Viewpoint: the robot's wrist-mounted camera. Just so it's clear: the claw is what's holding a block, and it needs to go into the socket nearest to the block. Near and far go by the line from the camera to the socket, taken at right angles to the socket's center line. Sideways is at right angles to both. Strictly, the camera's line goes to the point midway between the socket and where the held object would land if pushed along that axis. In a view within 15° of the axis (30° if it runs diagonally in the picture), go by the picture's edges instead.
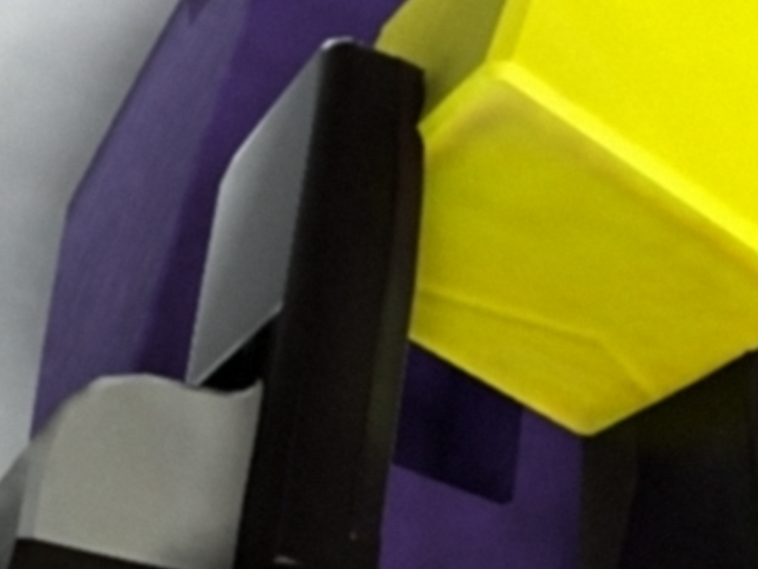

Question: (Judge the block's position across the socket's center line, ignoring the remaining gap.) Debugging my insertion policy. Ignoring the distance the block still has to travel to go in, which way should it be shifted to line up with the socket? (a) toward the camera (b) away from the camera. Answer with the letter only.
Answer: b
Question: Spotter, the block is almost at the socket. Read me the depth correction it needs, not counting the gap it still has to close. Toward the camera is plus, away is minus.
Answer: -2 mm
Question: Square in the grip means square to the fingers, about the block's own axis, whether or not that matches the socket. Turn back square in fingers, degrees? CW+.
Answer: -12°
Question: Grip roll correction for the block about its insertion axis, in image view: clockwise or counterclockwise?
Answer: counterclockwise
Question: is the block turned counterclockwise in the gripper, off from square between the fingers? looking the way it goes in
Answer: no
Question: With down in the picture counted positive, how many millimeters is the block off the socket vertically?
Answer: -2 mm
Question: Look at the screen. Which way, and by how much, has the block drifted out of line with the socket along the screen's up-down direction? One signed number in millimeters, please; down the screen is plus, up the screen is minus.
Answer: -2 mm
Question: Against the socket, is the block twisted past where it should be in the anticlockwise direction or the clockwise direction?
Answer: clockwise
